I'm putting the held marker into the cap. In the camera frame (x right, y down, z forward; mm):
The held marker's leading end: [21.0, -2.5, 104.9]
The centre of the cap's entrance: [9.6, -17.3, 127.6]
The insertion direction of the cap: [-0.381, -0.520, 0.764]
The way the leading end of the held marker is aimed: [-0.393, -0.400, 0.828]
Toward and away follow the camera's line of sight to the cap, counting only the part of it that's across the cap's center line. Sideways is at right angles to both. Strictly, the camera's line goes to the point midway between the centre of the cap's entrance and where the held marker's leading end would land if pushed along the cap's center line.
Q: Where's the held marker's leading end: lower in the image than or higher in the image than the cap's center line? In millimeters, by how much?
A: higher, 0.5 mm
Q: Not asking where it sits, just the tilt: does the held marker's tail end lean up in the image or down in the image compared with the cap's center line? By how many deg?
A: up, 6 degrees
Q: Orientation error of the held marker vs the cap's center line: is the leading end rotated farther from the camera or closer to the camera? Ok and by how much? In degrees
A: farther, 5 degrees
